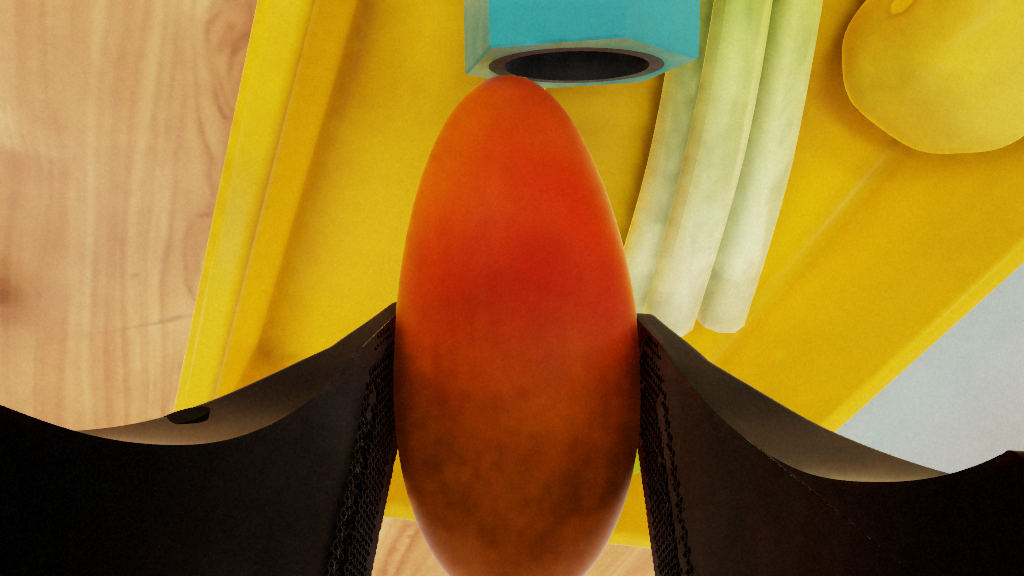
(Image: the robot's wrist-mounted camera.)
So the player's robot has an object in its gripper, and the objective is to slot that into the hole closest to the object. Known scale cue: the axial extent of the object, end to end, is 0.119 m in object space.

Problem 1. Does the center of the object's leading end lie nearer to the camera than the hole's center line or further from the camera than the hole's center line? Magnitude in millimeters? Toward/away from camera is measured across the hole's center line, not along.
nearer, 6.0 mm
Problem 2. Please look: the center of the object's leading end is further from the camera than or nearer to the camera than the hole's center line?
nearer
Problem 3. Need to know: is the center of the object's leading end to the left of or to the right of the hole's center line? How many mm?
left, 16.6 mm
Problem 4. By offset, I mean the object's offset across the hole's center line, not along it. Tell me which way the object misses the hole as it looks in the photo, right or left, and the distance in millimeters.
Left, 16.6 millimeters
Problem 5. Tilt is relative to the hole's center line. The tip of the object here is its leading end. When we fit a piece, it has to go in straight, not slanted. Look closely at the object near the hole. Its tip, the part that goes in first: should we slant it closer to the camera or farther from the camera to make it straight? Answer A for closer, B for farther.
A
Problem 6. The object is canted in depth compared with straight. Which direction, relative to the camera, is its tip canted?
Away from the camera
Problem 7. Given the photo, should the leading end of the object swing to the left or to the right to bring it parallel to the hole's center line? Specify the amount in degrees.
right, 1°
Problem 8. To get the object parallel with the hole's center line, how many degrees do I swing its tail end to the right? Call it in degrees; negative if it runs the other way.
-1
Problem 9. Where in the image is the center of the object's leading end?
(508, 80)
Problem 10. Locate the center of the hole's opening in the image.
(576, 67)
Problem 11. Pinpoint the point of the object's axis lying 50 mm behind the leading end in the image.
(512, 281)
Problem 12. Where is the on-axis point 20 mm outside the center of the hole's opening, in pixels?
(575, 148)
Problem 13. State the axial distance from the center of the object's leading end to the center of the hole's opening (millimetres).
3.9 mm
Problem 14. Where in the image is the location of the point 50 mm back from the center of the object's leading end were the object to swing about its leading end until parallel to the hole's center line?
(511, 283)
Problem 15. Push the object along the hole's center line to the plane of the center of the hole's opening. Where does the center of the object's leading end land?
(508, 63)
